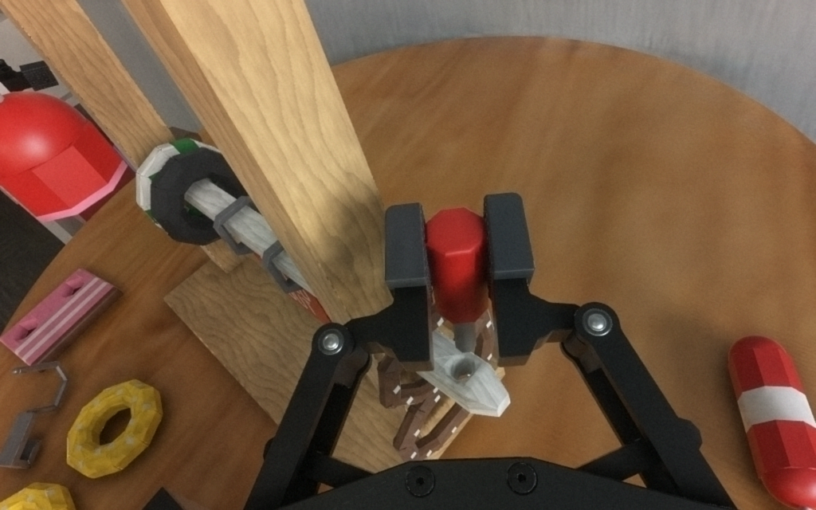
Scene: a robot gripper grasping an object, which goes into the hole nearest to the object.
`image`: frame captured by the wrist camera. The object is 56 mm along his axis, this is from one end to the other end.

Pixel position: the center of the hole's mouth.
[460, 367]
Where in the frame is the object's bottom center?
[466, 348]
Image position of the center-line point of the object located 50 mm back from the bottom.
[456, 246]
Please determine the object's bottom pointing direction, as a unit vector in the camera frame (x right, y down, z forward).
[0.14, 0.60, 0.79]
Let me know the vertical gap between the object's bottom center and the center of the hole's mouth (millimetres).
10 mm
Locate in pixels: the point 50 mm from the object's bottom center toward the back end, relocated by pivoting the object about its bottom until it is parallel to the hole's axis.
[430, 235]
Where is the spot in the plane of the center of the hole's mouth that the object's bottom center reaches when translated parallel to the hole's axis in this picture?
[471, 365]
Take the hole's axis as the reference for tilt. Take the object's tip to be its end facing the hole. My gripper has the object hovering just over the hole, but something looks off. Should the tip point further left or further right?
Further right.
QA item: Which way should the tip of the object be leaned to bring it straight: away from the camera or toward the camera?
The tip should be leaned 5.9° toward the camera.
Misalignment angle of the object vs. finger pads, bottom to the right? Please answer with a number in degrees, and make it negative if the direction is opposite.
-0.6
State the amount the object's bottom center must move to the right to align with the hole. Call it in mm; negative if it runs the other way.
-4
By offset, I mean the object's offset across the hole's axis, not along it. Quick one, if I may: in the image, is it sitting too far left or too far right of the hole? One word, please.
right
